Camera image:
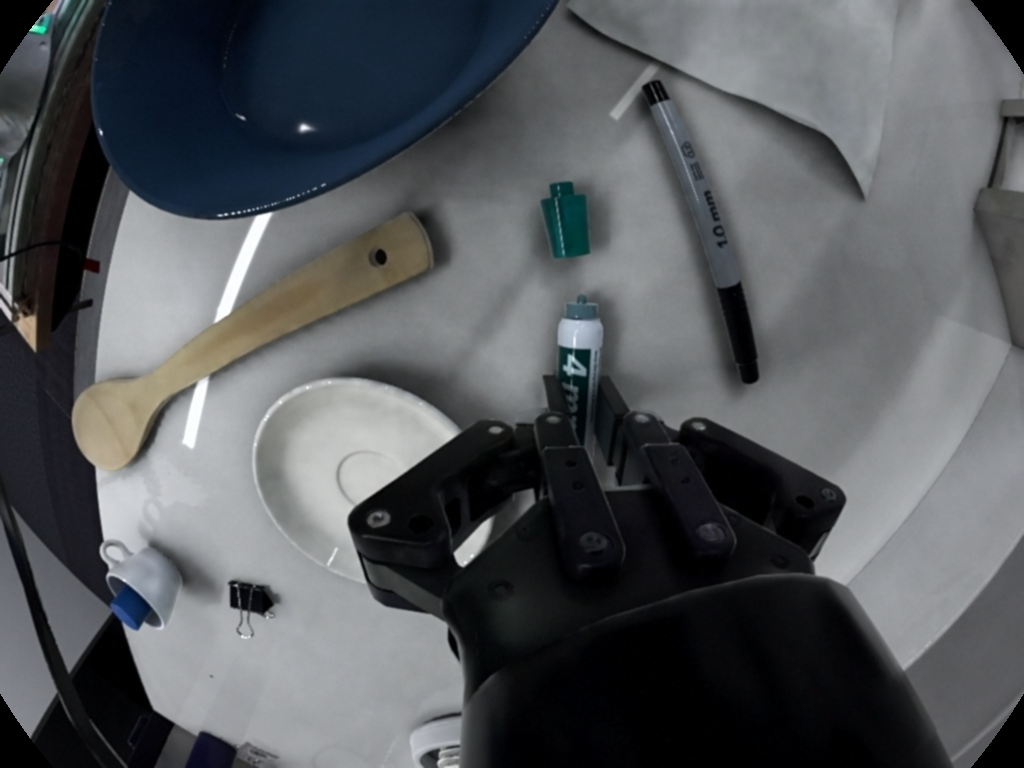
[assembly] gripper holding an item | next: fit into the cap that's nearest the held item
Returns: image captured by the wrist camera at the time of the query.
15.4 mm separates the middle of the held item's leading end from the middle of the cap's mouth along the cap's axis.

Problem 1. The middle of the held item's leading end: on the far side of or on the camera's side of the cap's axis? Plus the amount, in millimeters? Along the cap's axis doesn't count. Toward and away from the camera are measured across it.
Unclear from this view: probably between 3.0 mm to the camera's side and 16.0 mm to the far side. I'd look again from closer, or from another side.

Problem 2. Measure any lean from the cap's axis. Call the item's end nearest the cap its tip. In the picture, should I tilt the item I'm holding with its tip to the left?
Yes

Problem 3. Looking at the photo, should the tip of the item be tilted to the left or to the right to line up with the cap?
To the left.

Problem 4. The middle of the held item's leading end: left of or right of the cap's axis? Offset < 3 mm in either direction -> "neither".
neither

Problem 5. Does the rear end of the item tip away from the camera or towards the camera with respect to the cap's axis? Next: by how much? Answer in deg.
Towards, 6 degrees

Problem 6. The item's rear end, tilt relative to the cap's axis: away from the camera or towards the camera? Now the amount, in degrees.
Towards, 6 degrees
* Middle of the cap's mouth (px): [571, 255]
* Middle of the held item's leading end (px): [581, 294]
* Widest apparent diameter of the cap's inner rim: 35 px
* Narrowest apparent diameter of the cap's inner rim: 3 px
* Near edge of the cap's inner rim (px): [571, 257]
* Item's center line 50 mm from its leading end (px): [575, 415]
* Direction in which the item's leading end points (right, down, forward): [0.01, -0.96, -0.28]
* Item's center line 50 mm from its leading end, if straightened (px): [594, 410]
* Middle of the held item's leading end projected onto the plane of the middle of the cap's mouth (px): [576, 254]
